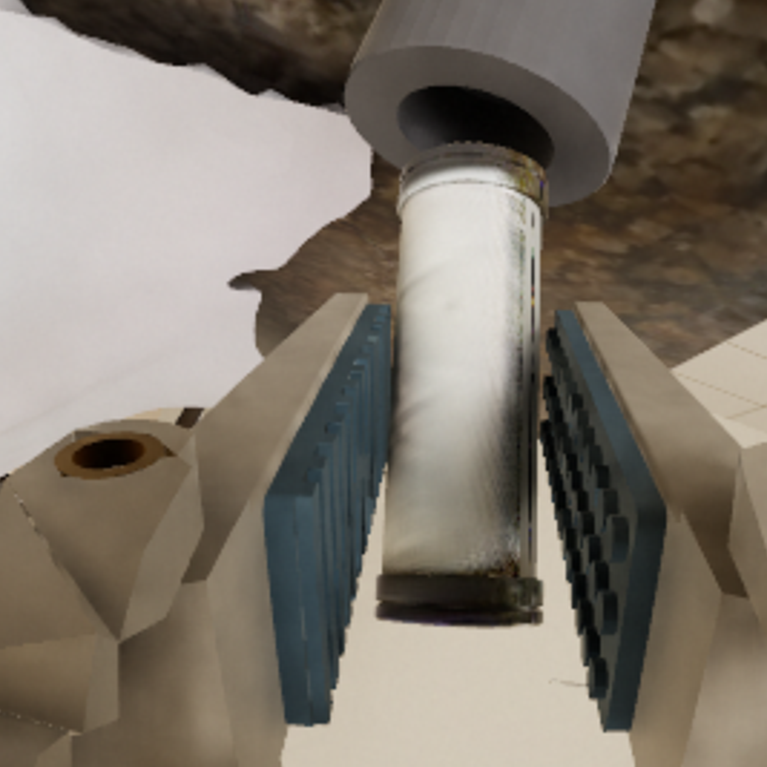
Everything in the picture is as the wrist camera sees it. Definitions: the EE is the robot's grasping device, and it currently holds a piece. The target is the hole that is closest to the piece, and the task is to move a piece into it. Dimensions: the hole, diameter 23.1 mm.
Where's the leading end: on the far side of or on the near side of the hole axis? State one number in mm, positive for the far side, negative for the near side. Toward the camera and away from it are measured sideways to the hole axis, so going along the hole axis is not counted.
-0.8
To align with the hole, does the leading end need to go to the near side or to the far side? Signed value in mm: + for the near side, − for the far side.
-0.8
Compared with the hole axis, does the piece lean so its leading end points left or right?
left
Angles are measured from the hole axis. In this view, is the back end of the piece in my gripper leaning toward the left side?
No
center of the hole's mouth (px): (474, 136)
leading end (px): (474, 179)
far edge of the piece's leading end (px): (463, 212)
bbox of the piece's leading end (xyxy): [401, 140, 548, 212]
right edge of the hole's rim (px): (552, 163)
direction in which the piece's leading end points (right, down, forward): [0.02, -0.97, 0.23]
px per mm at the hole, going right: 7.1
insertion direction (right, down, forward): [0.27, -0.94, 0.23]
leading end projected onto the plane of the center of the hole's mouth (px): (488, 137)
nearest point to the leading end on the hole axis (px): (459, 177)
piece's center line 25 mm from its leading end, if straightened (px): (418, 345)
